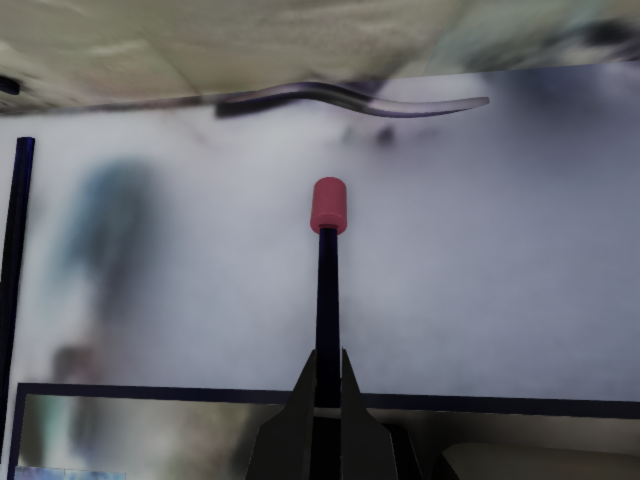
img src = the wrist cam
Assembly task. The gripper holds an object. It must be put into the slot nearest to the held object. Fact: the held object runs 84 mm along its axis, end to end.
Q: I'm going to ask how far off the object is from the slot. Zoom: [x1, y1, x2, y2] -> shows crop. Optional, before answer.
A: [270, 210, 370, 310]
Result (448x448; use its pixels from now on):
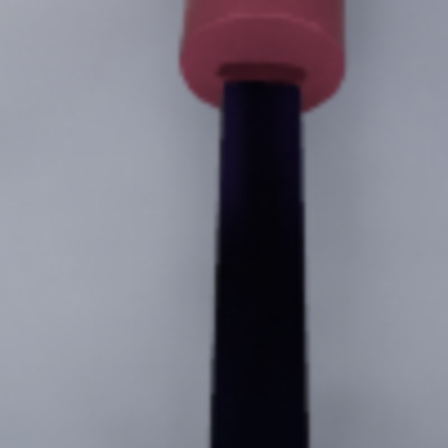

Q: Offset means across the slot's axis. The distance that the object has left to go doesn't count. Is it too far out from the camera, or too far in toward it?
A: Too far in toward the camera, 2.8 mm.

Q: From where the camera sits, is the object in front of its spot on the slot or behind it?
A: in front

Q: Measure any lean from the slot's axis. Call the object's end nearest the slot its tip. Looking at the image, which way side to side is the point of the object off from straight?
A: Left
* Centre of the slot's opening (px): [262, 70]
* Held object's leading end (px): [261, 85]
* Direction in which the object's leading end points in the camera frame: [0.02, -0.81, 0.58]
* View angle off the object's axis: 52°
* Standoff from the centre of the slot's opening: 4.6 mm
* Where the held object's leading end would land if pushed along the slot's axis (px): [263, 57]
